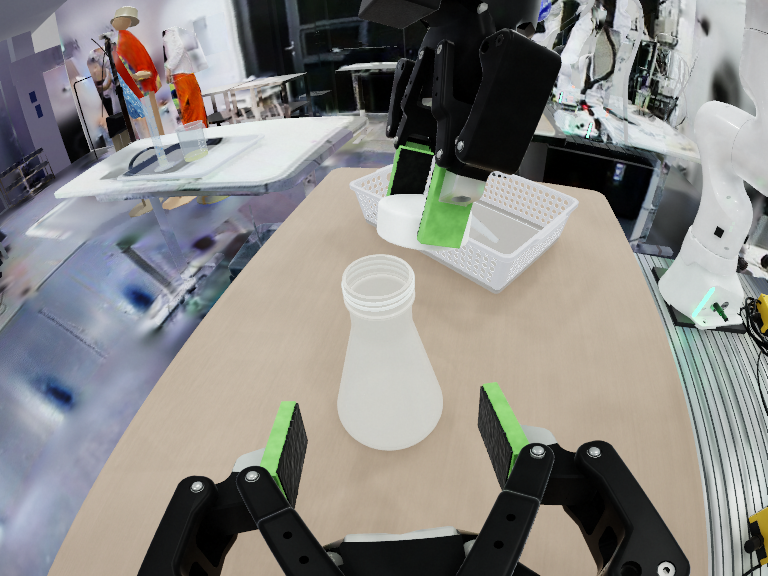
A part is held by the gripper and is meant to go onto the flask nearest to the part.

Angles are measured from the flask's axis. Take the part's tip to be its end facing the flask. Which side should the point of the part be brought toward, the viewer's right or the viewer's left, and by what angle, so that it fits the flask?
The viewer's right, 7°
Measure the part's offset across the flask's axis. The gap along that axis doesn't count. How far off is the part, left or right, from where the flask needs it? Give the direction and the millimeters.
28.8 mm right
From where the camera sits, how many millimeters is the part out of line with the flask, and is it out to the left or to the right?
28.8 mm, to the right
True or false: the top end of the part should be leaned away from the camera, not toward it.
False
